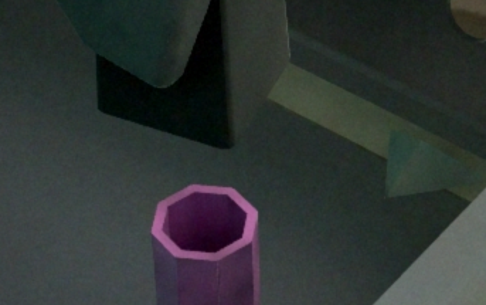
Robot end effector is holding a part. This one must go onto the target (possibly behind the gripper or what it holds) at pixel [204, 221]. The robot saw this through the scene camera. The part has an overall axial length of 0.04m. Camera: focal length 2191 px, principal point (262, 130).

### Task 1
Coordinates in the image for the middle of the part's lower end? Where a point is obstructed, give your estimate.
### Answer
(194, 82)
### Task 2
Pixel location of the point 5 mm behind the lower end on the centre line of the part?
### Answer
(192, 53)
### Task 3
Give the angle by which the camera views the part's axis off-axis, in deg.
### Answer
46.6°
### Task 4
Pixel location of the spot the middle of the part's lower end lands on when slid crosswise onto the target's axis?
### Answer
(196, 73)
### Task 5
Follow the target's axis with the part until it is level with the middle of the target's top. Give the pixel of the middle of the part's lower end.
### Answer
(203, 230)
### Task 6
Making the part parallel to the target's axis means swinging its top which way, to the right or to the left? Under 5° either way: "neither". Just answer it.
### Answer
neither
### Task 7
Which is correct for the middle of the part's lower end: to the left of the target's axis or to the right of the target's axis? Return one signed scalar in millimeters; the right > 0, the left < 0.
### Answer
-0.3
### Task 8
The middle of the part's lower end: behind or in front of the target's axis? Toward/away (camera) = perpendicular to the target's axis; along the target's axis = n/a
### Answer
in front
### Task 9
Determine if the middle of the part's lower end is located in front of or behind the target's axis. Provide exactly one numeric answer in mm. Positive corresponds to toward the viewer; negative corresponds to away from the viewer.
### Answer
1.6
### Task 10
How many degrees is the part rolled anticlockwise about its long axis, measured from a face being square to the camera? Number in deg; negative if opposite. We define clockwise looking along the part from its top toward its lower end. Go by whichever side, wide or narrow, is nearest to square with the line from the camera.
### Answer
-27.9
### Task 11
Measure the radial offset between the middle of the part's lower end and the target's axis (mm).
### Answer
1.7 mm
